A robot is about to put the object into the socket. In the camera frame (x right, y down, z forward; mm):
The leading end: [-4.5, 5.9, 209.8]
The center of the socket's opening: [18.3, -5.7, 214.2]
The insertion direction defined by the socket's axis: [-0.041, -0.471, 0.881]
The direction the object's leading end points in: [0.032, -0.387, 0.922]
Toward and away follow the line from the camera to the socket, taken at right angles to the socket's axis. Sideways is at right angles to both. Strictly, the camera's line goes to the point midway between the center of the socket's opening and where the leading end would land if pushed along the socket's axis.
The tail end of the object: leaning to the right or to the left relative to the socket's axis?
Left
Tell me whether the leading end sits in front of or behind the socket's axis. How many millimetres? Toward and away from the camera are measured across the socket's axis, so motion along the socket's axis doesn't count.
4.8 mm behind
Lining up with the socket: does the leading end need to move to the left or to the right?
Right
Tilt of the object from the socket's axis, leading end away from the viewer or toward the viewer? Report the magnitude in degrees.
6° away
